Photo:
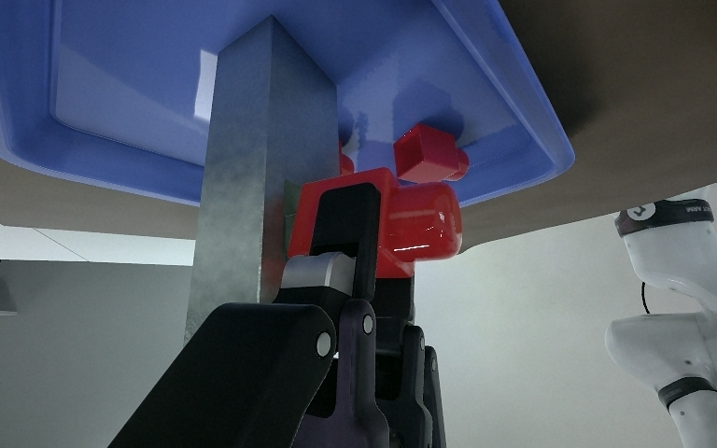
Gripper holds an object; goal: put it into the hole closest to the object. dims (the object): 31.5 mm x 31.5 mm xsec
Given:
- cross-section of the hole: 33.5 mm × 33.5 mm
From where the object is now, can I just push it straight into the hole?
Not yet. Swing the object's tail end 5° up in the image, pivoting on its leading end. Roll it 10° counterclockwise, as seen from its tail end. Shift the object 3.2 mm up in the image. Then slide it straight in.
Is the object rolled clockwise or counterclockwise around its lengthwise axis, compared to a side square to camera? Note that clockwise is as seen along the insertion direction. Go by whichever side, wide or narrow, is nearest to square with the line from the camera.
clockwise
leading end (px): (318, 233)
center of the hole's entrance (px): (310, 227)
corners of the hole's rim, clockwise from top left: (284, 178), (332, 202), (334, 270), (281, 261)
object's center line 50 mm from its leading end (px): (436, 220)
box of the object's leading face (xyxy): [285, 182, 343, 279]
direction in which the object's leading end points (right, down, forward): [-0.87, 0.10, 0.48]
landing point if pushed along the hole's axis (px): (312, 234)
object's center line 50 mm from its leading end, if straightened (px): (434, 207)
